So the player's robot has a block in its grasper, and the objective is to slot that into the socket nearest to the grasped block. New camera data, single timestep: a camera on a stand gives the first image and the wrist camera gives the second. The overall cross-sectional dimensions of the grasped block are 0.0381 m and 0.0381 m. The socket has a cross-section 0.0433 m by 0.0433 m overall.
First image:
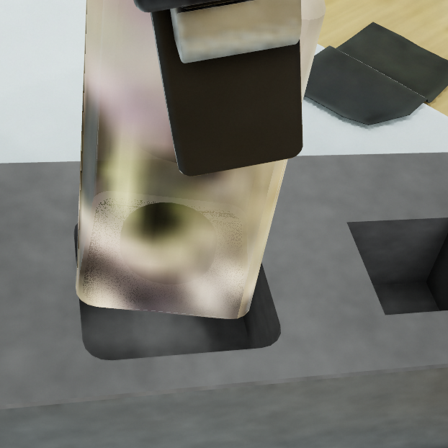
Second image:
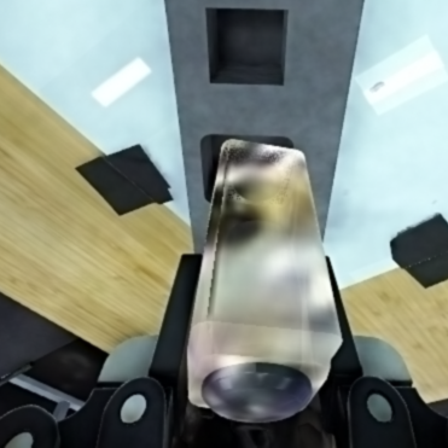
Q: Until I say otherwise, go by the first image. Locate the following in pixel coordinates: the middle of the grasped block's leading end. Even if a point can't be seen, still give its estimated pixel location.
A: (167, 253)
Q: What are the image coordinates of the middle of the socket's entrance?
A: (173, 277)
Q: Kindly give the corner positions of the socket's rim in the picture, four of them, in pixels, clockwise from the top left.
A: (72, 216), (245, 209), (286, 345), (84, 362)
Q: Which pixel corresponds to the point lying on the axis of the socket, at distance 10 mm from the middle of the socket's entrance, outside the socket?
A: (177, 247)
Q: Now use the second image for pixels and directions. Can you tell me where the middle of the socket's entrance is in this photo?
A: (246, 172)
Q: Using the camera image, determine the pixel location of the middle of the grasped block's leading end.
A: (257, 174)
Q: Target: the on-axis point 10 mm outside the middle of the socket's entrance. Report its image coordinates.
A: (245, 187)
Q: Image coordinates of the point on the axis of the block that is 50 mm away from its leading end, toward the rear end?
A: (257, 279)
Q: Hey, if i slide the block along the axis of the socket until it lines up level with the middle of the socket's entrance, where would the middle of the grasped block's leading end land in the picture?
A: (257, 171)
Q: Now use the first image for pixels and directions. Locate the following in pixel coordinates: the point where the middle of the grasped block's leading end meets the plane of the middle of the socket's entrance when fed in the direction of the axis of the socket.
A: (166, 261)
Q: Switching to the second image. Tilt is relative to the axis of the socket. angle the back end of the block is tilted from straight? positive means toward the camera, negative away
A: -2°
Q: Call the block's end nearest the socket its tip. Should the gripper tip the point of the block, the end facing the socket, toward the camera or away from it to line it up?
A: Away from it
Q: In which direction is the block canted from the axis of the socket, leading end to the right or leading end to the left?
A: left
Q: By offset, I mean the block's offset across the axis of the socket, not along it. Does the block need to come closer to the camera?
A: No.
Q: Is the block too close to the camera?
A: Yes.
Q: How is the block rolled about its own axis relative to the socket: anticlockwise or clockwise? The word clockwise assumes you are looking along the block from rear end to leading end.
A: clockwise
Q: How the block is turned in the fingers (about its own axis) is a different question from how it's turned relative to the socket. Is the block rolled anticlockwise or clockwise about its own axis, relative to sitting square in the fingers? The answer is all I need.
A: clockwise
